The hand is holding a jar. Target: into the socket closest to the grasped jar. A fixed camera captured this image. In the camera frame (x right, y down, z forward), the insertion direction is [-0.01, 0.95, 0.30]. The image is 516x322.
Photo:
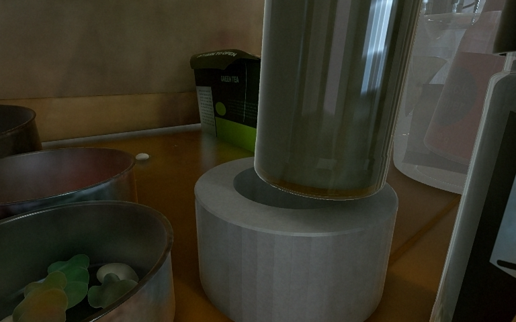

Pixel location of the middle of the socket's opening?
(292, 181)
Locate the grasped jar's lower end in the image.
(316, 175)
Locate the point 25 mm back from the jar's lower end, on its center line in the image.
(326, 102)
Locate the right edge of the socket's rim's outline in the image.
(354, 186)
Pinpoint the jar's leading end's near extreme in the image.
(317, 201)
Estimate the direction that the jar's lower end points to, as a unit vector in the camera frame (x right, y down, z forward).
[-0.06, 0.95, 0.30]
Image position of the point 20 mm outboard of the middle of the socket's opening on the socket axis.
(295, 128)
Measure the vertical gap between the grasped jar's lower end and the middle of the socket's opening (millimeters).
4.8
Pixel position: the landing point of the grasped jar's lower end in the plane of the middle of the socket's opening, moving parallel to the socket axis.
(315, 188)
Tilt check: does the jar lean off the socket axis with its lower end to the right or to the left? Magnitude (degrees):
3° left
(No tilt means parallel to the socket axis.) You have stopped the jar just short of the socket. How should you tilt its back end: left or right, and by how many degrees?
Left, 3°
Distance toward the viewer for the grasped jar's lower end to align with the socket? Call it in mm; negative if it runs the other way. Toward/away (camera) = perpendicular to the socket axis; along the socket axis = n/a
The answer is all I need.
-4.5
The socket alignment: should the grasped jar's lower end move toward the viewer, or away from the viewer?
away
